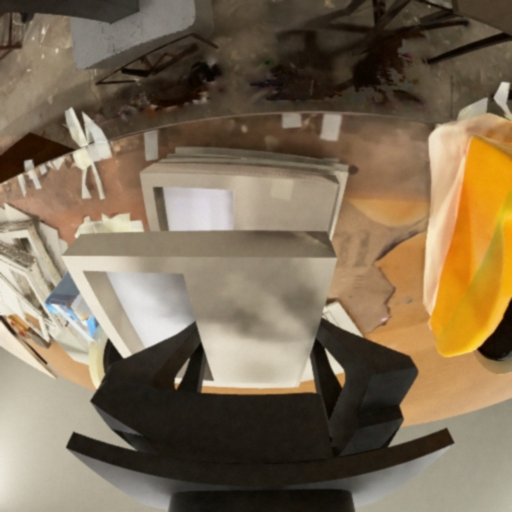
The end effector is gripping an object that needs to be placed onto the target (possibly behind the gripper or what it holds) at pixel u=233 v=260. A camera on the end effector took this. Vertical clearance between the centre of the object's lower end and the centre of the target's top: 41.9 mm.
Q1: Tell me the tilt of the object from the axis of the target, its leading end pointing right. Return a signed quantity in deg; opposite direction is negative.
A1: -7
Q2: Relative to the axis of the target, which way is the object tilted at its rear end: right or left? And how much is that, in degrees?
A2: Right, 7°
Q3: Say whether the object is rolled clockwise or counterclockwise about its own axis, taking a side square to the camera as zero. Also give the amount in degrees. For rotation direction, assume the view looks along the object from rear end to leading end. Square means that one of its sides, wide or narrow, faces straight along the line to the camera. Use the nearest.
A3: Counterclockwise, 15°
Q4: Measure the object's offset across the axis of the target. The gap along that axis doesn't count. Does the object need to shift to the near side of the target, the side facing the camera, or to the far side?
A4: near
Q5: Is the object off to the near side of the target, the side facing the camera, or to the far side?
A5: far
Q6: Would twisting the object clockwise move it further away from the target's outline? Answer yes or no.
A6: No
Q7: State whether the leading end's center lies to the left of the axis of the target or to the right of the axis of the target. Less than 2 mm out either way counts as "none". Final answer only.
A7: Left
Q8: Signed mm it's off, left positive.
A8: 4.7 mm
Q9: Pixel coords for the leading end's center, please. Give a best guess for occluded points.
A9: (205, 317)
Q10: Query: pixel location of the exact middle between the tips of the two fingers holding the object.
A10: (257, 323)
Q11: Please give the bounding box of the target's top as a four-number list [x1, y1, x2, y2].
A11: [138, 171, 341, 326]
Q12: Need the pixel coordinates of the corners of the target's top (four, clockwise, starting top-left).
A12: (138, 171), (341, 185), (306, 326), (168, 306)
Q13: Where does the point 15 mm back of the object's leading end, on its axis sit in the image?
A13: (201, 338)
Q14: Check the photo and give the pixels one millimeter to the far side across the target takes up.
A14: 1.2
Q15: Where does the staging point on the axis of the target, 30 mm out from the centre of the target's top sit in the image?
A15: (222, 291)
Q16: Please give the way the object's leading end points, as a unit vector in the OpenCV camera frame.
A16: [0.01, -0.61, 0.79]
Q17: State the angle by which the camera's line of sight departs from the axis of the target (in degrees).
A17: 39°
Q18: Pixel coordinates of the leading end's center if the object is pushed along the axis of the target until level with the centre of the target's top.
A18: (221, 271)
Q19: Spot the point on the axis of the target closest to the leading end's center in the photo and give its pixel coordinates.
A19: (217, 306)
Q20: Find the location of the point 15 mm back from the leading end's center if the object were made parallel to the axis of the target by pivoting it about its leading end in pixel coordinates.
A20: (198, 337)
